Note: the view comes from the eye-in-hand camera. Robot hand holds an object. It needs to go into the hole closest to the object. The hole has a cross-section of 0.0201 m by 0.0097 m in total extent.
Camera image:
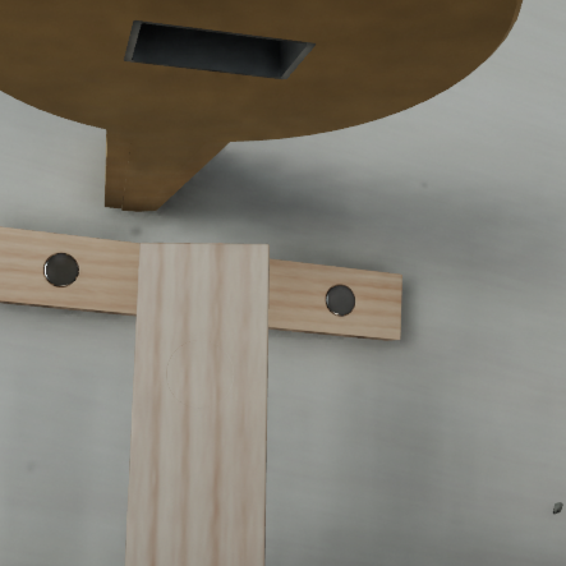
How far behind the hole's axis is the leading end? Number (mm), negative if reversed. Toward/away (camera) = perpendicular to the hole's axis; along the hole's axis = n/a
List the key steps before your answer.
Leading end at (206, 247), hole at (216, 52)
Gap along the axis ≈ 22.2 mm
Pushed straight in, it lands at (209, 95)
Its miss has a component of 42.8 px away from the viewer
Scale that way ≈ 3.2 px/mm
Offset = 42.8 / 3.2 = 13.4 mm
=> +13.4

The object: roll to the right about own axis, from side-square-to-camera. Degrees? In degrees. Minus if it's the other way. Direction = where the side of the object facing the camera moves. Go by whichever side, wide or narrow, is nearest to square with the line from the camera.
-5

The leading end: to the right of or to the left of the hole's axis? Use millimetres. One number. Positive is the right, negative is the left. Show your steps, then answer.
Leading end at (206, 247), hole at (216, 52)
Gap along the axis ≈ 22.2 mm
Pushed straight in, it lands at (209, 95)
Its miss has a component of 6.2 px to the left
Scale that way ≈ 7.47 px/mm
Offset = 6.2 / 7.47 = 0.8 mm
=> -0.8

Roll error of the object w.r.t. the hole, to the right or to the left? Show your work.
Across its leading end, its midline runs from (144, 246) to (269, 248)
Matched to the hole, that would run from (143, 242) to (266, 252)
So it's rolled about 18° to the left
=> Left

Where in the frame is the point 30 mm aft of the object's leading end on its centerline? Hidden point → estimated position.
(198, 471)

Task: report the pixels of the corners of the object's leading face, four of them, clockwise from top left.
(139, 241), (269, 243), (269, 253), (148, 251)

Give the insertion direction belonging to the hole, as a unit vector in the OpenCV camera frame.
[0.02, -0.99, 0.15]

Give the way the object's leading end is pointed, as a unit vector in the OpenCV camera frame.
[0.04, -0.99, 0.16]

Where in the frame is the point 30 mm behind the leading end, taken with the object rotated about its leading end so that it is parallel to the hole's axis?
(201, 470)
